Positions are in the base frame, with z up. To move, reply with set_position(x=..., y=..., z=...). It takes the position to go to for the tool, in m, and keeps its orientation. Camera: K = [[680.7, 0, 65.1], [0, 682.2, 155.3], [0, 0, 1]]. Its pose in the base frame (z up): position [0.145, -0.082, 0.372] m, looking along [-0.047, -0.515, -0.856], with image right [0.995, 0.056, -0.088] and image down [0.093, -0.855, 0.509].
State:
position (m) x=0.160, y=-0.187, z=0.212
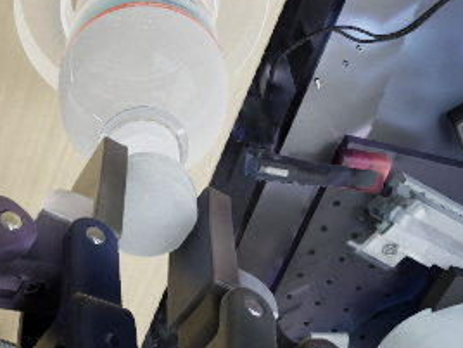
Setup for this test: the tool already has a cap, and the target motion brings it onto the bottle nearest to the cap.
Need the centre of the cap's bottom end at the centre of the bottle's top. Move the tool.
set_position(x=0.160, y=-0.189, z=0.192)
